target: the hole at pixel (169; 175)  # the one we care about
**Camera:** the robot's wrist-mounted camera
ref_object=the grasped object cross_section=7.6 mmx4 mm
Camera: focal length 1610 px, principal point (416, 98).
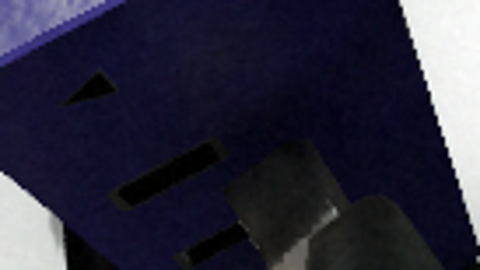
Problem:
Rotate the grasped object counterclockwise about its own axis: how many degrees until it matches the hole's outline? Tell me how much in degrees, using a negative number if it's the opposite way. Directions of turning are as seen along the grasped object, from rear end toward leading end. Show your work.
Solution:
Across its leading end, its midline runs from (229, 188) to (300, 135)
Matched to the hole, that would run from (224, 187) to (304, 137)
So it's rolled about 20° counterclockwise
Final answer: -20
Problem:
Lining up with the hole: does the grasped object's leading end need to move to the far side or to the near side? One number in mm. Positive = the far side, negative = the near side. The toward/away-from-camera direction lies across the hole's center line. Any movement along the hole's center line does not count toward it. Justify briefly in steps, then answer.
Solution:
Leading end at (264, 162), hole at (169, 175)
Gap along the axis ≈ 3.2 mm
Pushed straight in, it lands at (247, 129)
Its miss has a component of 6.3 px to the near side
Scale that way ≈ 4.71 px/mm
Offset = 6.3 / 4.71 = 1.3 mm
Final answer: 1.3
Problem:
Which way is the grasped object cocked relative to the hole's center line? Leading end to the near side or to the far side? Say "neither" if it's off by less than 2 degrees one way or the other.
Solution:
Near side
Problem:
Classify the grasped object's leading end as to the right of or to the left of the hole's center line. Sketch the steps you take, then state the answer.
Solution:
Leading end at (264, 162), hole at (169, 175)
Gap along the axis ≈ 3.2 mm
Pushed straight in, it lands at (247, 129)
Its miss has a component of 90.2 px right
Scale that way ≈ 12.52 px/mm
Offset = 90.2 / 12.52 = 7.2 mm
Final answer: Right
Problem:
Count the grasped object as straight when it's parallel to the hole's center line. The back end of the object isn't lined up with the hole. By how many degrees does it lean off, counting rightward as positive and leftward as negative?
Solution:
+5°
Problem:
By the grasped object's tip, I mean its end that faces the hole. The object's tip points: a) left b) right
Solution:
a
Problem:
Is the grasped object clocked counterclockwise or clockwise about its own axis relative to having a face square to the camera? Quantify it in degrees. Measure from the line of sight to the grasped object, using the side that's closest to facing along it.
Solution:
21 degrees counterclockwise
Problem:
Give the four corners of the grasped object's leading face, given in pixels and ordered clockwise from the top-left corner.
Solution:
(218, 189), (290, 135), (310, 135), (239, 188)
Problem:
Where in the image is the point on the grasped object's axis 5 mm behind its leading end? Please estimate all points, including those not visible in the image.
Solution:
(296, 215)
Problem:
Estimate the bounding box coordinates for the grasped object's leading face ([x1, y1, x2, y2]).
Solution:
[218, 135, 310, 189]
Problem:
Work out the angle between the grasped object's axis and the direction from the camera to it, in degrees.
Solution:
77
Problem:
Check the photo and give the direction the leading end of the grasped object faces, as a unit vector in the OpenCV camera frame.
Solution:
[-0.53, -0.82, 0.20]
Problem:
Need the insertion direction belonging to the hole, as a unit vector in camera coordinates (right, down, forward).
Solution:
[-0.46, -0.82, 0.35]
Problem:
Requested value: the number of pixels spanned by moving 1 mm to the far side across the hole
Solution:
4.7
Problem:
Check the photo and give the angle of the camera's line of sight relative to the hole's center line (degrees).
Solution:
68
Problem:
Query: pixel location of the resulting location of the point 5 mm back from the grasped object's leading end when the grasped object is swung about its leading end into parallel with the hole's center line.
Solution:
(291, 215)
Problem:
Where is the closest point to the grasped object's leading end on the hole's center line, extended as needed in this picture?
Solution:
(185, 208)
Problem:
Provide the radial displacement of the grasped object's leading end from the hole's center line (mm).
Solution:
7.3
